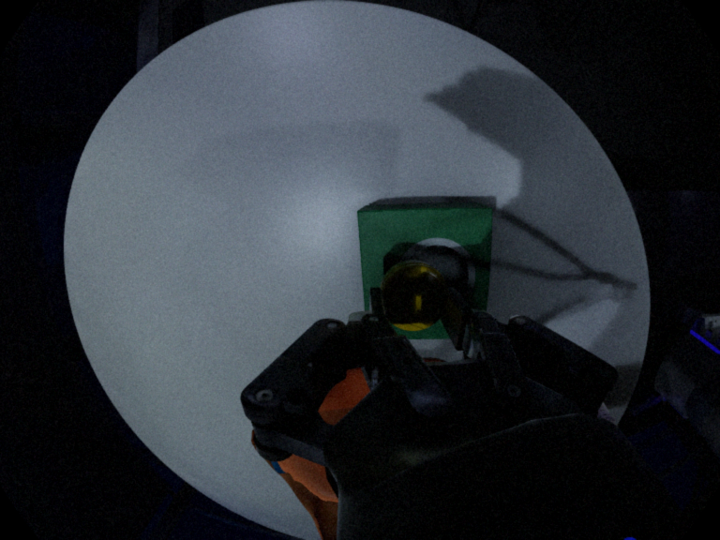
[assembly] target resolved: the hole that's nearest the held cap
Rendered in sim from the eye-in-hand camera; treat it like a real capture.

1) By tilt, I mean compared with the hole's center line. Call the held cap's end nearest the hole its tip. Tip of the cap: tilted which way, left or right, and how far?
9° to the left

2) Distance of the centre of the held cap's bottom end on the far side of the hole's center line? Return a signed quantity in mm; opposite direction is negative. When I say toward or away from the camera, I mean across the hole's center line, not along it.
+4.9

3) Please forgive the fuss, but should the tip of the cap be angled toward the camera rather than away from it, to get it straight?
Yes

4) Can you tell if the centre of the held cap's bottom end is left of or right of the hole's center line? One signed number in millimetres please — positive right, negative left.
-16.2

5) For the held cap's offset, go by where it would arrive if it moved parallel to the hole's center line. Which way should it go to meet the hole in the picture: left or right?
Right

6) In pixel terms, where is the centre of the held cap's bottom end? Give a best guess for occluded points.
(411, 291)

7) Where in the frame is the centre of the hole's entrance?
(436, 277)

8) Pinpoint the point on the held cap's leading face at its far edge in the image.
(415, 321)

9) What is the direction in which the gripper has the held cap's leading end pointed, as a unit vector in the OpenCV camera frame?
[0.03, -0.23, 0.97]

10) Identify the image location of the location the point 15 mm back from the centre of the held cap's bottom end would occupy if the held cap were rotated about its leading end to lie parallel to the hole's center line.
(411, 302)

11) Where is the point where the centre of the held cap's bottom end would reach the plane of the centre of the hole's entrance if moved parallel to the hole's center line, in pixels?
(411, 287)

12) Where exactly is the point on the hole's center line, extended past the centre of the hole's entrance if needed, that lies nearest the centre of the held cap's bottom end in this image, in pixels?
(437, 281)
